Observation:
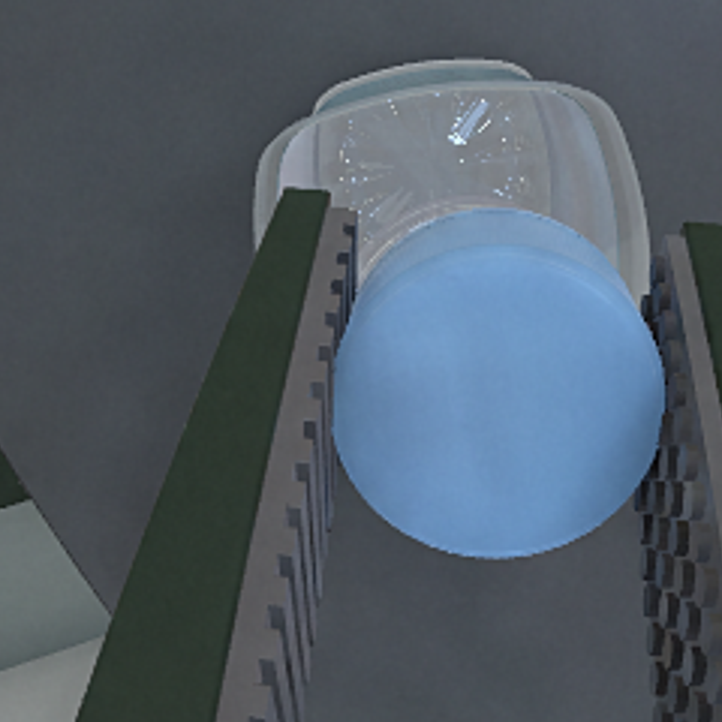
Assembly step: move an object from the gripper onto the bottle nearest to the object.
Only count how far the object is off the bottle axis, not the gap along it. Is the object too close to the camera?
Yes.
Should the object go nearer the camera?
No
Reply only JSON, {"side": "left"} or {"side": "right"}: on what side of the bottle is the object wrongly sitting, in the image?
{"side": "right"}
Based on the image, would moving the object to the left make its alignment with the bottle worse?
No
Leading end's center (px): (492,350)
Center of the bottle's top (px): (468,326)
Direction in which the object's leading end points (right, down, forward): [-0.01, -0.20, 0.98]
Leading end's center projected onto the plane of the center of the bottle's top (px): (478,300)
